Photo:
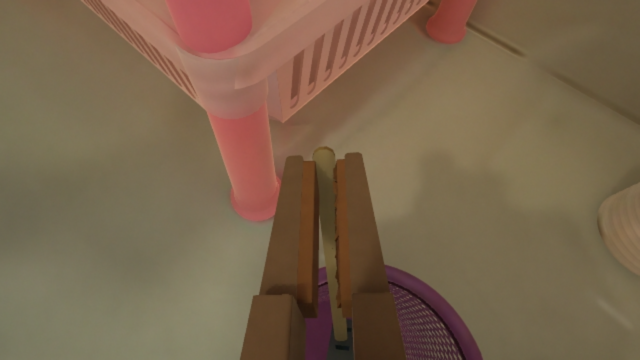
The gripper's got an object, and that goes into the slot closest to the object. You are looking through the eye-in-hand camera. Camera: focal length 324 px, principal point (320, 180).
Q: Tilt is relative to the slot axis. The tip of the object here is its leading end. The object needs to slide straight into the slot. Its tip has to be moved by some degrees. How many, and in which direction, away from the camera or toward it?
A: 14 degrees, toward the camera.
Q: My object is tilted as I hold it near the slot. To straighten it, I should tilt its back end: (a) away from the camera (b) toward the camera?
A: a
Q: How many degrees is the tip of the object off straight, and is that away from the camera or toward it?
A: 14°, away from the camera
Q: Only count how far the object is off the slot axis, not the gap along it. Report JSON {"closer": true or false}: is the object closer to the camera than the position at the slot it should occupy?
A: {"closer": false}
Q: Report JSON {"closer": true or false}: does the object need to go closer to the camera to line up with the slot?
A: {"closer": true}
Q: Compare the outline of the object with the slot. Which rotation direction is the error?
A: Counterclockwise
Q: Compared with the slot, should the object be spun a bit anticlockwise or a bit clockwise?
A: clockwise
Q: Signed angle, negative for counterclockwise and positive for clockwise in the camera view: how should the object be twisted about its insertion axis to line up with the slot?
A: 9°
